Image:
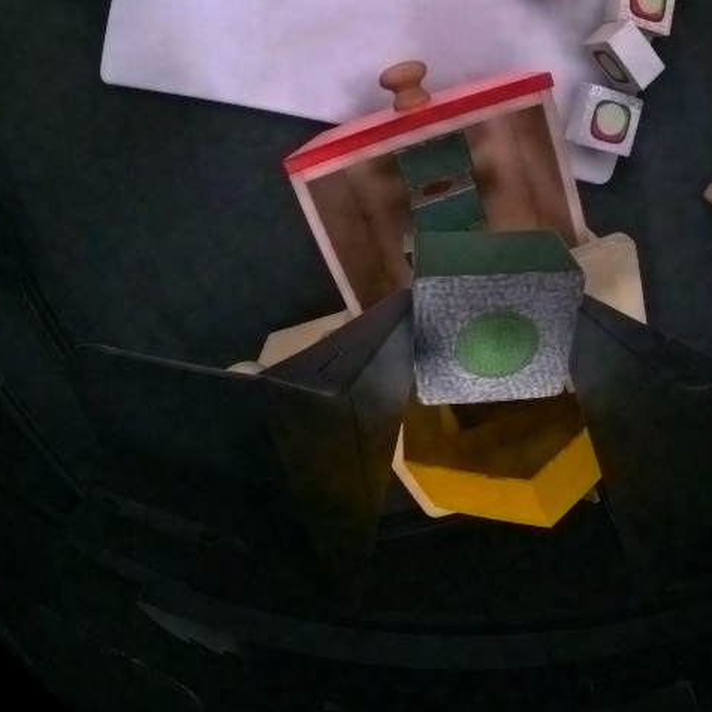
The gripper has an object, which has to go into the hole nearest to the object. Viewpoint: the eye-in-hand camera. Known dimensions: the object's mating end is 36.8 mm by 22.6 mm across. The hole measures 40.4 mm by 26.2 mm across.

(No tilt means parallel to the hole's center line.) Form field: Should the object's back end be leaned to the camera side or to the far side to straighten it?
The back end should be leaned 5° to the far side.

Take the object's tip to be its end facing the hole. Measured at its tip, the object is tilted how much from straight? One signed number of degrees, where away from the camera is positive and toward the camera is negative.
+5°

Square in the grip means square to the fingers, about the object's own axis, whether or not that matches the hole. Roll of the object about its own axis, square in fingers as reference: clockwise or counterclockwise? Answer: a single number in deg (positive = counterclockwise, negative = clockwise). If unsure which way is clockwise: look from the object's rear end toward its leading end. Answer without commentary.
6

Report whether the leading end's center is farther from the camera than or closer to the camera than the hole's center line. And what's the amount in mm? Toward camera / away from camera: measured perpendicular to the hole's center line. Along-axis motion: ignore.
10.8 mm closer

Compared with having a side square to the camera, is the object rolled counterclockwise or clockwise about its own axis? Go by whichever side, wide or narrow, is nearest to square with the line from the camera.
Counterclockwise

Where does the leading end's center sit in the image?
[486, 374]

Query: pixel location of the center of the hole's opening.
[502, 386]

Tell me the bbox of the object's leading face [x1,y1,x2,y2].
[417, 344, 562, 406]

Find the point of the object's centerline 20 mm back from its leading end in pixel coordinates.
[489, 313]

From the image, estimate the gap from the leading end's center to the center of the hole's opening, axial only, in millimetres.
15.9

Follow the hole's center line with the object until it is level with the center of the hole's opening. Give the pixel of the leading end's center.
[502, 412]
